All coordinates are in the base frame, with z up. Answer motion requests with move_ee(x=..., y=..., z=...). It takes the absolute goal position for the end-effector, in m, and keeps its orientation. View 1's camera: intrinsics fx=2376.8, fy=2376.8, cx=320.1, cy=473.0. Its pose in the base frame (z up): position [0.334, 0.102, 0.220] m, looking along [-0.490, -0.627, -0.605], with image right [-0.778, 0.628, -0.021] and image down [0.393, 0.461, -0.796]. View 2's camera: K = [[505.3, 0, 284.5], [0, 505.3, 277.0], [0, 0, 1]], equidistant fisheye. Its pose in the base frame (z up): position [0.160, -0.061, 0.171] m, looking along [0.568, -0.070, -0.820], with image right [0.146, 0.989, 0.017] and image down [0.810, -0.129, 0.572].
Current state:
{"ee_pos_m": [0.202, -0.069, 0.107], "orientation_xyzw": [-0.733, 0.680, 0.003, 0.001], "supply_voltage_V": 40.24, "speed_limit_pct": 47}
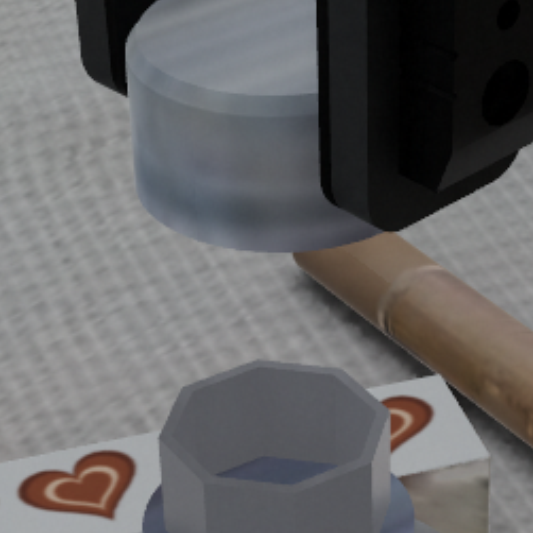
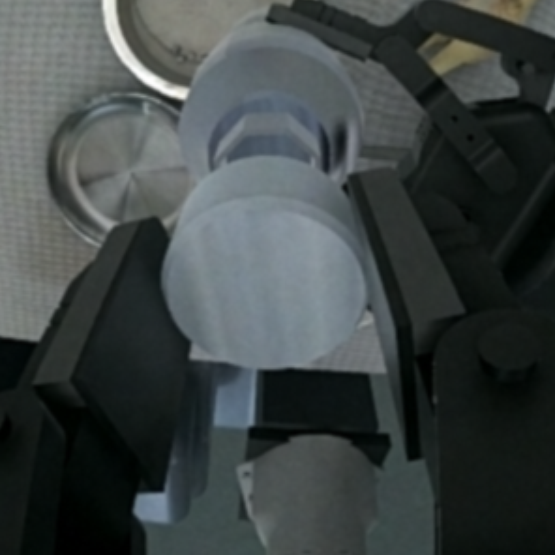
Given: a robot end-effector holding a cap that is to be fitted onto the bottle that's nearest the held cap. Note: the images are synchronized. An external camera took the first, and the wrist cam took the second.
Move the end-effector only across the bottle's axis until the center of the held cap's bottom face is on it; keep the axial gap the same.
move_ee(x=0.204, y=-0.070, z=0.107)
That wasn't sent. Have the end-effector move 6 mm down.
move_ee(x=0.202, y=-0.069, z=0.101)
